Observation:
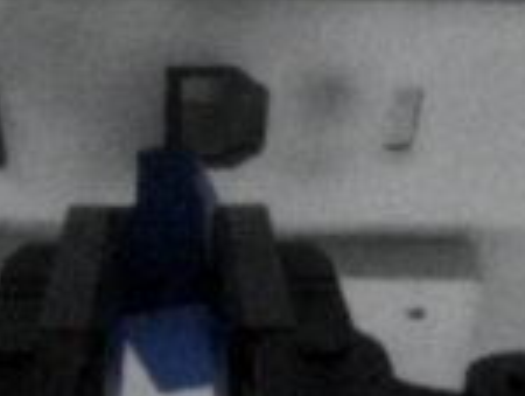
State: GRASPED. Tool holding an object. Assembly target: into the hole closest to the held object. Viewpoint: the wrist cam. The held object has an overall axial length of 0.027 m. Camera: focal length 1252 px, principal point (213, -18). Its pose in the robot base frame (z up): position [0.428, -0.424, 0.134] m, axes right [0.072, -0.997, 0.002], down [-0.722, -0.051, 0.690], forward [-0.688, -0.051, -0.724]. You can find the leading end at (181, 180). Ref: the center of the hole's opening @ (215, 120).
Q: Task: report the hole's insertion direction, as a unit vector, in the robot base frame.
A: [0.00, 0.00, -1.00]

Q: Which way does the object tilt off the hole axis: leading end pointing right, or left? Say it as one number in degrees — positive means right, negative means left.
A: -1

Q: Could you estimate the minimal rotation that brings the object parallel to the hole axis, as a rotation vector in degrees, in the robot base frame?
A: [-1, 2, 0]

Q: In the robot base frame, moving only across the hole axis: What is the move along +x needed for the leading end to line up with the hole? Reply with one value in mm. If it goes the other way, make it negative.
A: +3.9

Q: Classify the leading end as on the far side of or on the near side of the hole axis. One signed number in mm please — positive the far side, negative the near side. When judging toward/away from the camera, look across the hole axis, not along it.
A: +3.6

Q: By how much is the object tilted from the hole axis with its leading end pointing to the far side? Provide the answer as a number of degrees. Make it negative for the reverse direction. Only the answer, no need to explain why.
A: -2

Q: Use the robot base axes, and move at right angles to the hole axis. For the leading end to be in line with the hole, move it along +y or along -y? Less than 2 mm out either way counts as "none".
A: -y
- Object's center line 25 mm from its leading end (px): (182, 339)
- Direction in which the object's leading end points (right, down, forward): [-0.02, -0.72, 0.70]
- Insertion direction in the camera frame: [0.00, -0.69, 0.72]
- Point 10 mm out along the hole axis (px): (215, 175)
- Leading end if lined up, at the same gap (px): (215, 164)
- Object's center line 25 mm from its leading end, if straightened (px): (177, 336)
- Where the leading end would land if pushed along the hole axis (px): (182, 136)
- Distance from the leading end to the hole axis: 6.1 mm
